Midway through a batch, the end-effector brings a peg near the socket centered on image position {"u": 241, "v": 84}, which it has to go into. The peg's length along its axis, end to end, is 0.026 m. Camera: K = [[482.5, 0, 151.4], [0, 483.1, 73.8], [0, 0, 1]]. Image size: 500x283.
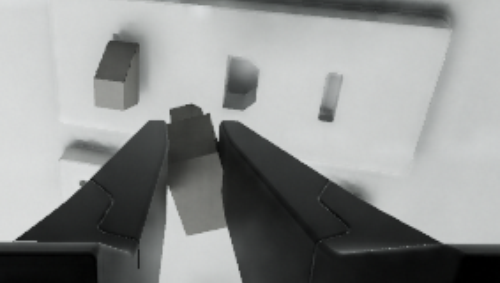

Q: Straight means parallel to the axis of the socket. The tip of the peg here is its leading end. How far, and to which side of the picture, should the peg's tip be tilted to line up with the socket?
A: 14° to the right
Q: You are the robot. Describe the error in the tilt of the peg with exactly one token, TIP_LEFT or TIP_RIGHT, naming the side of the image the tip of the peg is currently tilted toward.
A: TIP_LEFT
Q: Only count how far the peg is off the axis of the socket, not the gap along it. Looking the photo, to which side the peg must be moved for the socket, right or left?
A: Right
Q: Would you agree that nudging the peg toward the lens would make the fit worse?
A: No
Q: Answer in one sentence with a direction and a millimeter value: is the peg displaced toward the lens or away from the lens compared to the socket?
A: It is displaced 2.7 mm away from the lens.
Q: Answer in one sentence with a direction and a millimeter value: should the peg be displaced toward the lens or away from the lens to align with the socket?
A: It should be displaced 2.7 mm toward the lens.
